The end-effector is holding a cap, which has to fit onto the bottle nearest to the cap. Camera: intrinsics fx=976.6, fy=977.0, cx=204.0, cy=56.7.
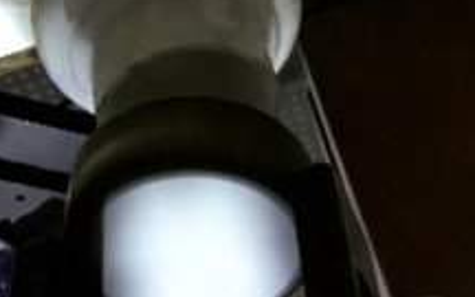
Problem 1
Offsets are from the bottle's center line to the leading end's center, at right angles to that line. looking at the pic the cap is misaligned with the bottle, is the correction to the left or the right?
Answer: to the right

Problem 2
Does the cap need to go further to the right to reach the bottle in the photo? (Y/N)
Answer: Y

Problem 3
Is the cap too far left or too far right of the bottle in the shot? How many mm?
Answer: Left, 2 mm

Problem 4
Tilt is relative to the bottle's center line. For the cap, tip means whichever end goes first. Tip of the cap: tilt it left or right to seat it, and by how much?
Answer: Left by 8°

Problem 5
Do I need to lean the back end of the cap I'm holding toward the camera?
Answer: No.

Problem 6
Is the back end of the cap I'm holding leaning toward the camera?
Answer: Yes.

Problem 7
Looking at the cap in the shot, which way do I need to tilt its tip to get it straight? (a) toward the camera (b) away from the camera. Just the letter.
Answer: a

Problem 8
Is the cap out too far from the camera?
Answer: Yes
